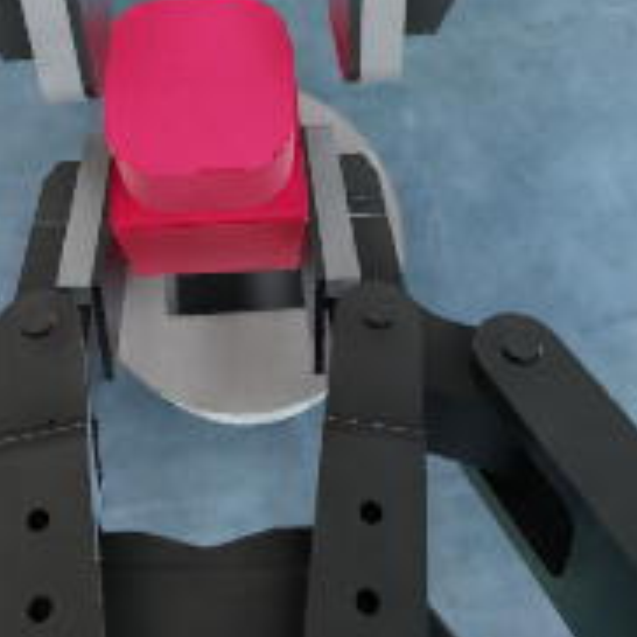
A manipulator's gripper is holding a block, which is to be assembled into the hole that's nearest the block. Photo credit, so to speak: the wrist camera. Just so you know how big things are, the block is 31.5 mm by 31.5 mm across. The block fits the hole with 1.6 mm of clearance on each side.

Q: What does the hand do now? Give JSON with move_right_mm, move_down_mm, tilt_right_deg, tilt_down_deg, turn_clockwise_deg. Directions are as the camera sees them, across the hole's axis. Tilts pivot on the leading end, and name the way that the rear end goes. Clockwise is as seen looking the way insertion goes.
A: {"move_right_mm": 4.3, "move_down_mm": 1.2, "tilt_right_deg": -1, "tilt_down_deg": 2, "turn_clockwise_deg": 0}
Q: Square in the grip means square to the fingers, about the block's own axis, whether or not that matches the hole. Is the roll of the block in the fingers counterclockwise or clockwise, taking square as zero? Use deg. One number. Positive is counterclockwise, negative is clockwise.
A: 1
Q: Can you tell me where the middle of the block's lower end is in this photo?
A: (213, 192)
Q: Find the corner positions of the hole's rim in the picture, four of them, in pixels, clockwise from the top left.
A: (162, 163), (306, 154), (322, 307), (166, 317)
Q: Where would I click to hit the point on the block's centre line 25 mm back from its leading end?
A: (208, 151)
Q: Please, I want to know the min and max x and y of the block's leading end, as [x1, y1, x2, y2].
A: [135, 113, 299, 277]
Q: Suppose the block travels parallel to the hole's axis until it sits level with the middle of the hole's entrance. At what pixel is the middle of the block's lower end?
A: (220, 227)
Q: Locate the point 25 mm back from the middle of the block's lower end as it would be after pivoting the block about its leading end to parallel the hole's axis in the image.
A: (207, 156)
